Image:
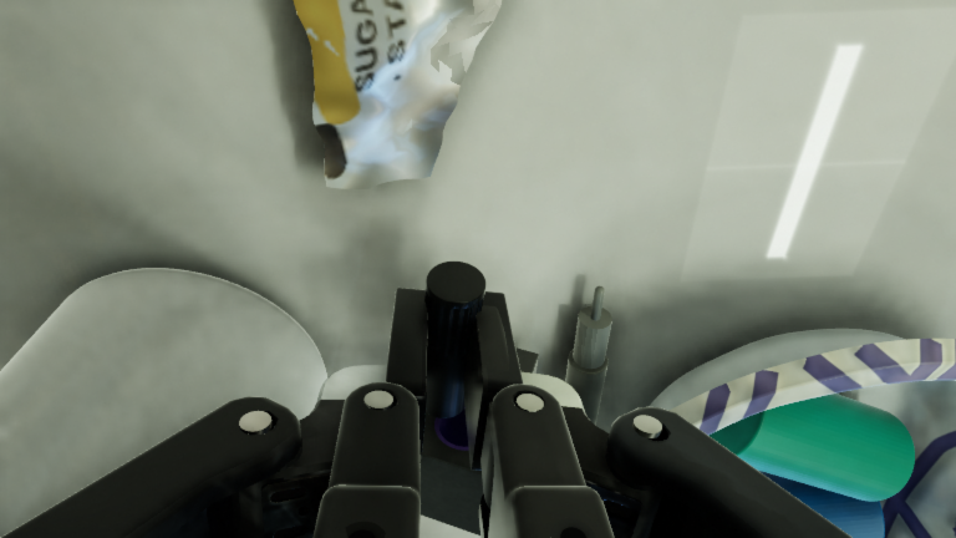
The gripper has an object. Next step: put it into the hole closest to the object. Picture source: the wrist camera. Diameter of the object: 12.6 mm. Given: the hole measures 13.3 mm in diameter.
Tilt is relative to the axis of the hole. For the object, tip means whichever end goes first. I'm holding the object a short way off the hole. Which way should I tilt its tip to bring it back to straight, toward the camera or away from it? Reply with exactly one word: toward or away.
toward
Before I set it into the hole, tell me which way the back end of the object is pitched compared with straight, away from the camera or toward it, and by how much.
Toward the camera by 4°
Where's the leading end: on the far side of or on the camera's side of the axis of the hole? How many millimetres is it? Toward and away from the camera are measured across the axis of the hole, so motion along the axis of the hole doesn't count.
Far side, 4.6 mm
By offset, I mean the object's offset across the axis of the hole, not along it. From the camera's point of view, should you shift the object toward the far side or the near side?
The near side
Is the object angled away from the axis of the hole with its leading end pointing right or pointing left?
Left
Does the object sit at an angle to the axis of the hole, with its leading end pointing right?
No
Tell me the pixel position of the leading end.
[443, 397]
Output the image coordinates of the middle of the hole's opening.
[464, 424]
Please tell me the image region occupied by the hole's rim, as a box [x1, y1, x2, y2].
[438, 403, 490, 446]
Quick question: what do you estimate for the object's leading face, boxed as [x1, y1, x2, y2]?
[418, 378, 467, 419]
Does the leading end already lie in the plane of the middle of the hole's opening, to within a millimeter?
No
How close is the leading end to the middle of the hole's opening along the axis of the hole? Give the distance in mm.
4.6 mm
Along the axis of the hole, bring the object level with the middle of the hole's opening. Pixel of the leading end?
[442, 409]
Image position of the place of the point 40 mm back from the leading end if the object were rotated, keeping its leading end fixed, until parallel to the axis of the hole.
[445, 278]
